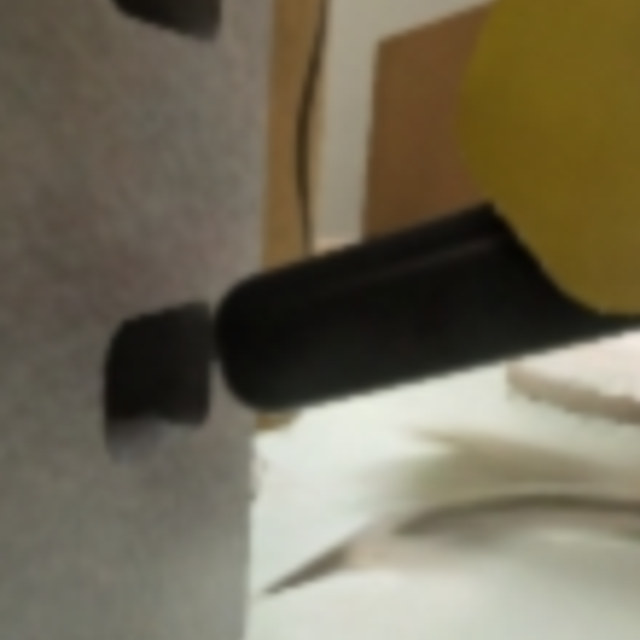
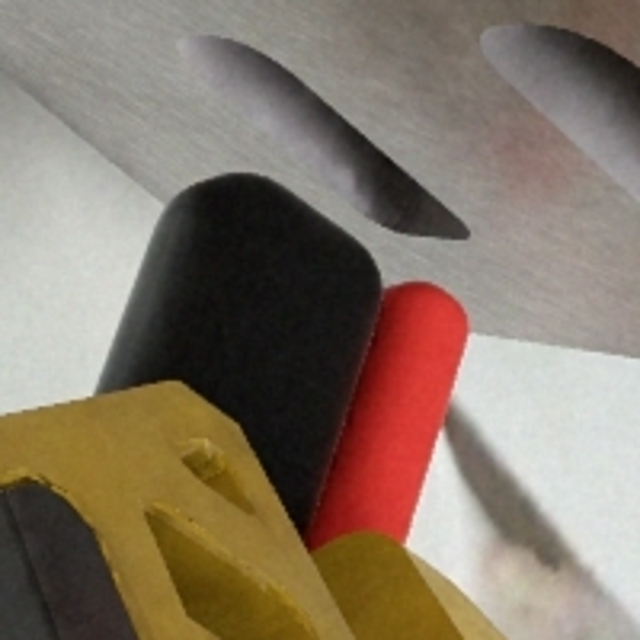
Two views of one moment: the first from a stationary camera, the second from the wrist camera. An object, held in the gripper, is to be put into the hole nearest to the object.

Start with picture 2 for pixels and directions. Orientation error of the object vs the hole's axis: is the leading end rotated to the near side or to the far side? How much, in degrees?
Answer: 13° to the far side

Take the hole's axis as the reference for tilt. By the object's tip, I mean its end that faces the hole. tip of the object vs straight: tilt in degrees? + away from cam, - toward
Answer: +13°
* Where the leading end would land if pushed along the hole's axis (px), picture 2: [372, 166]
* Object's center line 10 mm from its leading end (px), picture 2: [277, 386]
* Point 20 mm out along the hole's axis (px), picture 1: [428, 400]

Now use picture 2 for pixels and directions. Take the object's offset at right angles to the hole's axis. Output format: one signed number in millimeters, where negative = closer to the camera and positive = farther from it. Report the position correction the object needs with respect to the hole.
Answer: 0.9
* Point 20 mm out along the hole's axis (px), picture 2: [146, 415]
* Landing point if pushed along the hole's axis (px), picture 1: [178, 343]
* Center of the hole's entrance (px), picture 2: [319, 139]

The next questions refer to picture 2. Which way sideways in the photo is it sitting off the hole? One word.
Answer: right

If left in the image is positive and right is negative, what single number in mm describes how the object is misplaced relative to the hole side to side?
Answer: -3.6 mm

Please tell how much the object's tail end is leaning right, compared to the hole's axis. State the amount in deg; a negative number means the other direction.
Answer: 12

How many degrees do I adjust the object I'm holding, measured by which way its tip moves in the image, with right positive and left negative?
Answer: 12°
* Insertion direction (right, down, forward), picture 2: [0.54, -0.84, 0.13]
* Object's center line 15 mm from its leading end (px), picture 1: [444, 291]
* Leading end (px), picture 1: [242, 347]
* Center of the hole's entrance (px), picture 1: [164, 380]
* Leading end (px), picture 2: [326, 241]

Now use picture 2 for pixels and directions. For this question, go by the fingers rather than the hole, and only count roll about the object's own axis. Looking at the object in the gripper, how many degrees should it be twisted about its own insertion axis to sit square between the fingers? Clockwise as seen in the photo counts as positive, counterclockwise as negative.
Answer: 5°

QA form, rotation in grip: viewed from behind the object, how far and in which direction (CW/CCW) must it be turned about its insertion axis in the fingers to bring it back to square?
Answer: 5° CW
